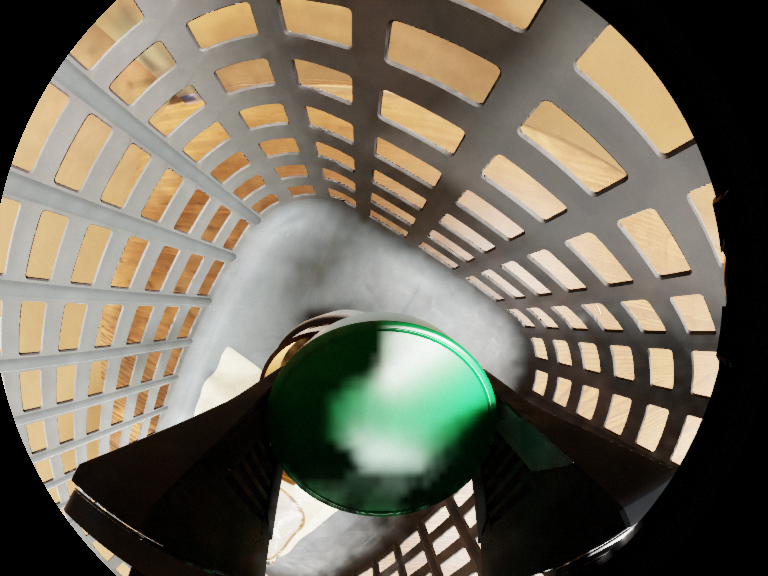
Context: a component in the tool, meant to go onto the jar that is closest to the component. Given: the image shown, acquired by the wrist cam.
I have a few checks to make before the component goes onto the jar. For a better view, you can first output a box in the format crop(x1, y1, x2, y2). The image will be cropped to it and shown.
crop(210, 176, 610, 576)
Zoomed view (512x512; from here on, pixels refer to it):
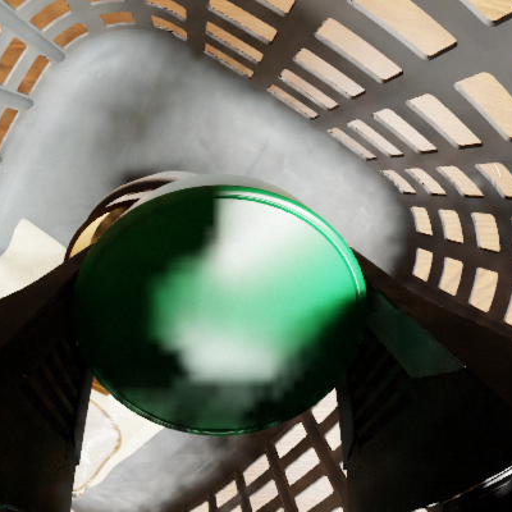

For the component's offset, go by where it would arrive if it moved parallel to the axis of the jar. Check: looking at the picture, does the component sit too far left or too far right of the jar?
Too far right

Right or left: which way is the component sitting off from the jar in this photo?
right

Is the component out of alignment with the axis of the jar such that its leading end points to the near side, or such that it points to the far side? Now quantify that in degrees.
Near side, 1°

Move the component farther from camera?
Yes

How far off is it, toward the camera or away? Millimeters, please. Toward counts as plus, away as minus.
+7 mm
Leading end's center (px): (219, 297)
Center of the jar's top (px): (152, 293)
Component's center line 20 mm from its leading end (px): (221, 336)
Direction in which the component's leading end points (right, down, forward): [-0.03, 0.00, 1.00]
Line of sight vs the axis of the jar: 26°
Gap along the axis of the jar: 10 mm
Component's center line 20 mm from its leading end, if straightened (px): (221, 334)
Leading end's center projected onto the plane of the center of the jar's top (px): (218, 283)
